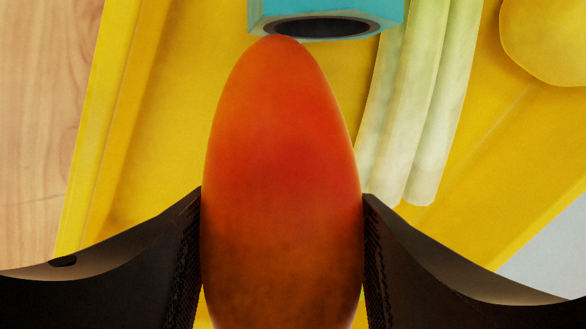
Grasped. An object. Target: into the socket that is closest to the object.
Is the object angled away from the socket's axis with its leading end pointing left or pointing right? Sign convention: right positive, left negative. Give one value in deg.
-1
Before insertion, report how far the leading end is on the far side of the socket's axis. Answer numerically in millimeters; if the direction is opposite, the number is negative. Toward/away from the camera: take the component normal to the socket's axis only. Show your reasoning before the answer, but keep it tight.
Leading end at [276, 37], socket at [321, 28]
Gap along the axis ≈ 3.9 mm
Pushed straight in, it lands at [276, 26]
Its miss has a component of 3.6 px towards the camera
Scale that way ≈ 0.6 px/mm
Offset = 3.6 / 0.6 = 6.0 mm
Answer: -6.0
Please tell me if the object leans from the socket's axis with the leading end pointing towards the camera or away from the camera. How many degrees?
away, 18 degrees
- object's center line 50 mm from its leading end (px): [278, 171]
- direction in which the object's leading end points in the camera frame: [-0.02, -0.98, 0.18]
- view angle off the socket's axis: 78 degrees
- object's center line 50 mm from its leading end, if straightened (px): [278, 173]
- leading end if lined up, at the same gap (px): [321, 39]
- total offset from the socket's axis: 17.7 mm
